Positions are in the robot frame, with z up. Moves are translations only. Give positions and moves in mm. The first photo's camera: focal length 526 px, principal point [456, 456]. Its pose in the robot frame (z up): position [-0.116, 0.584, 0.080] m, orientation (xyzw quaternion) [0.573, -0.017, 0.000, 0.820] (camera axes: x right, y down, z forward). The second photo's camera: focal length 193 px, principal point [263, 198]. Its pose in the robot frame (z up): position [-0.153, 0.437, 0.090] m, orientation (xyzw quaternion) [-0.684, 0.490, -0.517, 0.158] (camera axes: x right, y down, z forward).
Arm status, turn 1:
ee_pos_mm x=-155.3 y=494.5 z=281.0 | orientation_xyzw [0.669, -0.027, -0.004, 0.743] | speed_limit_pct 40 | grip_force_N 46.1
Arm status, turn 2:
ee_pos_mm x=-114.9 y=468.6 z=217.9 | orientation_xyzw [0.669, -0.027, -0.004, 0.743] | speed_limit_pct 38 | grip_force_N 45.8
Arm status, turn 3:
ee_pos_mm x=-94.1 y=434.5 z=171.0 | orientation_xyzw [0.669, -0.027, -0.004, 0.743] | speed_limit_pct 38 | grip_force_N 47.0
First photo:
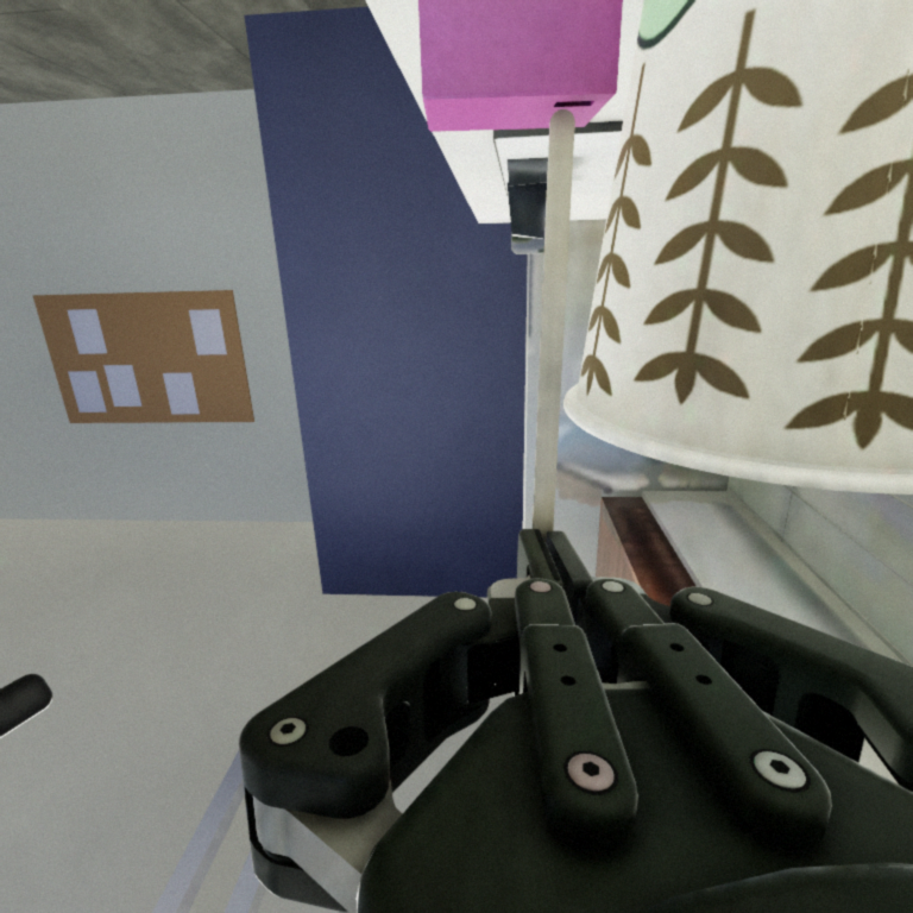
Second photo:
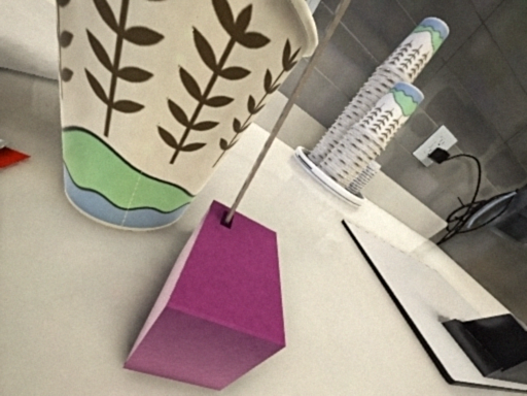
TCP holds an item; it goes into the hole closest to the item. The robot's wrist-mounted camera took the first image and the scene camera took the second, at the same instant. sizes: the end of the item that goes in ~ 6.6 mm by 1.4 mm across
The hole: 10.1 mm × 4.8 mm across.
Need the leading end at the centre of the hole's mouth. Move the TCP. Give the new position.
x=-91.2 y=434.1 z=169.7
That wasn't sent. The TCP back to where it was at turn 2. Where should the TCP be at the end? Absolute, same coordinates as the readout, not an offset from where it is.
x=-114.9 y=468.6 z=217.9
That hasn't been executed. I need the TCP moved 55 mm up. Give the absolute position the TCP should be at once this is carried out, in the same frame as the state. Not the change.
x=-94.1 y=434.5 z=226.0
